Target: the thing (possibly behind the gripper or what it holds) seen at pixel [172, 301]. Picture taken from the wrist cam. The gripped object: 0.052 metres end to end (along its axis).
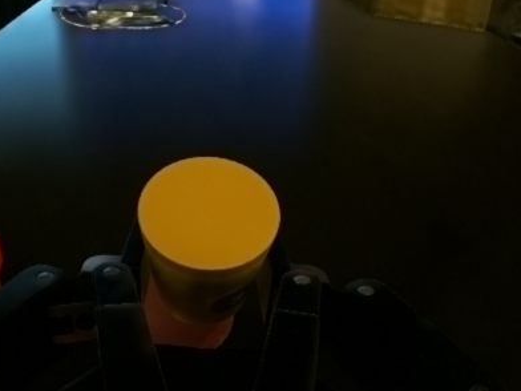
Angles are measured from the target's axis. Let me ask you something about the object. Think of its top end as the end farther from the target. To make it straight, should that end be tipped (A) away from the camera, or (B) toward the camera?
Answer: A

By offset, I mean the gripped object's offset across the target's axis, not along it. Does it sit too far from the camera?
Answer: No.

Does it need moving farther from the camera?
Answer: Yes.

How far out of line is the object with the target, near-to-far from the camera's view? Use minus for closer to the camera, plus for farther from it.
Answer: -1.5 mm

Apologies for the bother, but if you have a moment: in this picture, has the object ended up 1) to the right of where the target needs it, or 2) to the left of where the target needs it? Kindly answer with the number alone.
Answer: 1

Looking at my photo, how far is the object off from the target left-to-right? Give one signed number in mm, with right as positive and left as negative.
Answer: +12.0 mm
